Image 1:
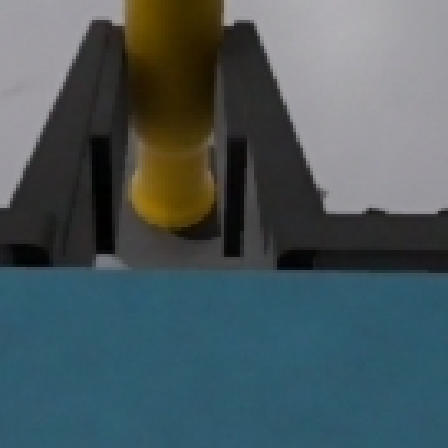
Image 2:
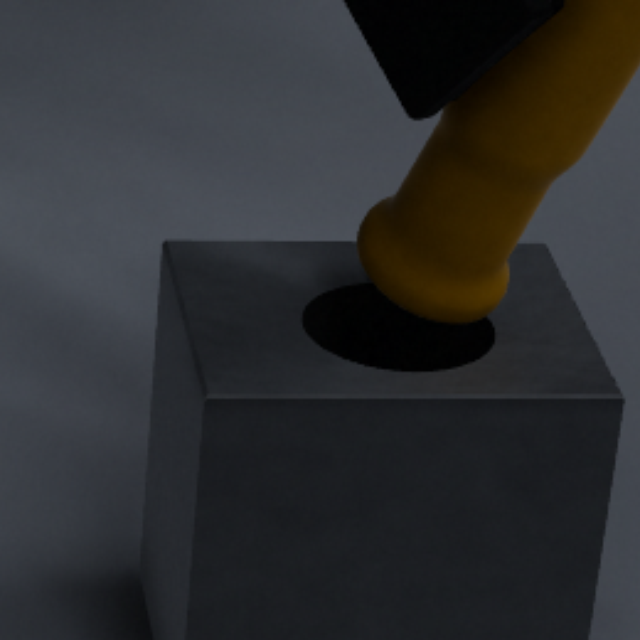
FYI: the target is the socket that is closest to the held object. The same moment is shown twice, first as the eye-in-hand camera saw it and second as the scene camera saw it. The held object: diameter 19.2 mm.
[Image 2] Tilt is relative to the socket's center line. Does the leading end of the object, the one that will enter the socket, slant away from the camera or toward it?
away
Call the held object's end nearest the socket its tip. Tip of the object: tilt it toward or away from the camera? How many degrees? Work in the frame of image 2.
Toward, 14°
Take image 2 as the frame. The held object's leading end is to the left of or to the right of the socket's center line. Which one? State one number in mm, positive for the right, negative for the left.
2.5
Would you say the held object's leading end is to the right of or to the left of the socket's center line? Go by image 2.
right
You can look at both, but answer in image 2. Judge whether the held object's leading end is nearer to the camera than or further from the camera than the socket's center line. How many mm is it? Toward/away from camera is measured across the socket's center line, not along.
further, 6.2 mm
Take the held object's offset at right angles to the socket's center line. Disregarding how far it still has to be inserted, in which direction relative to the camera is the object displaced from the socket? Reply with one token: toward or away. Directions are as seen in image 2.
away
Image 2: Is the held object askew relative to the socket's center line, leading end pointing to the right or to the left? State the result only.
left
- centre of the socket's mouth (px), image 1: [198, 191]
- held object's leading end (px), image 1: [172, 195]
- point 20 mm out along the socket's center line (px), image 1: [205, 167]
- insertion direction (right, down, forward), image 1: [-0.04, 0.41, 0.91]
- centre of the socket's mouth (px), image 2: [398, 326]
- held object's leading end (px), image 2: [425, 270]
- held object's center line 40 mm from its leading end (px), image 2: [568, 26]
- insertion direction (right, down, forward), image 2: [-0.08, 0.88, 0.47]
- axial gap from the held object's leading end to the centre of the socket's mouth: 4.7 mm
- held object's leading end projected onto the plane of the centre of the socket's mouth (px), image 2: [421, 305]
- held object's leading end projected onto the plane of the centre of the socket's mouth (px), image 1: [171, 200]
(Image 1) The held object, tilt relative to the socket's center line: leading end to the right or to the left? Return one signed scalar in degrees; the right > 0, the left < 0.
2
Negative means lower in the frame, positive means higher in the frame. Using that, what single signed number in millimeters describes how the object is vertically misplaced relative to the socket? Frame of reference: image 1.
-2.4 mm
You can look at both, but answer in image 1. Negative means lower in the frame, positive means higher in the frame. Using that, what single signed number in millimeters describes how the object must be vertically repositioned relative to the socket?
+2.4 mm
